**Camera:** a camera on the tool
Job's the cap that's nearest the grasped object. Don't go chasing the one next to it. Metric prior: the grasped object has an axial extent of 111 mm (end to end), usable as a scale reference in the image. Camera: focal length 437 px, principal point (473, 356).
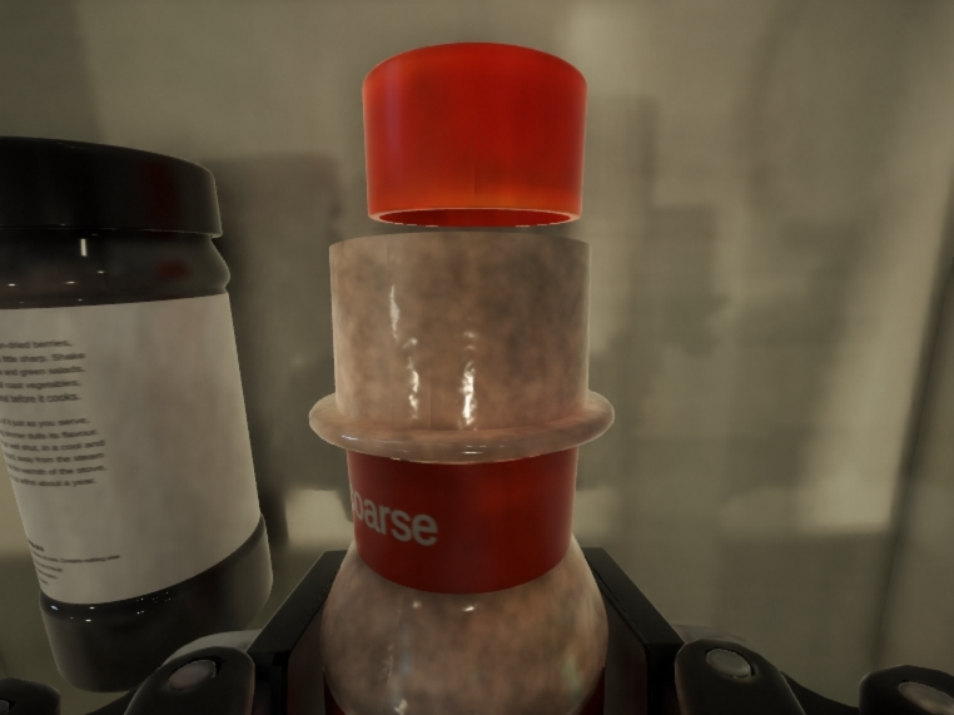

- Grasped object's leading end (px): (461, 252)
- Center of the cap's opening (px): (474, 219)
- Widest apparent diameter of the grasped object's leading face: 262 px
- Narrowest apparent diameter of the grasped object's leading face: 33 px
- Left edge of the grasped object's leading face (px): (335, 253)
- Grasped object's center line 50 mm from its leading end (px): (464, 565)
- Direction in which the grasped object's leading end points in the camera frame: [-0.01, -0.99, -0.12]
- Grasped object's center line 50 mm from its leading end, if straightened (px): (462, 547)
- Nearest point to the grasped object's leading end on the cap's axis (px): (474, 254)
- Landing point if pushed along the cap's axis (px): (461, 202)
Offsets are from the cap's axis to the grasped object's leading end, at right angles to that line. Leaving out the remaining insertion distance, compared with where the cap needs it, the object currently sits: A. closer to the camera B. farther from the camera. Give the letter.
A
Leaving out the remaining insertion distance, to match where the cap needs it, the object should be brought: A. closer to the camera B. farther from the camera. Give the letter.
B
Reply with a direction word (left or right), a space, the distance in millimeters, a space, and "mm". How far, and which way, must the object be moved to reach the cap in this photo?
right 2.3 mm
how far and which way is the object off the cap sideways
2.3 mm left
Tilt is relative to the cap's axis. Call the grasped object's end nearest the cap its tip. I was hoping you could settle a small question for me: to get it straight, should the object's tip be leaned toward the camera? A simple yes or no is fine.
Yes
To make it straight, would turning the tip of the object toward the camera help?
Yes
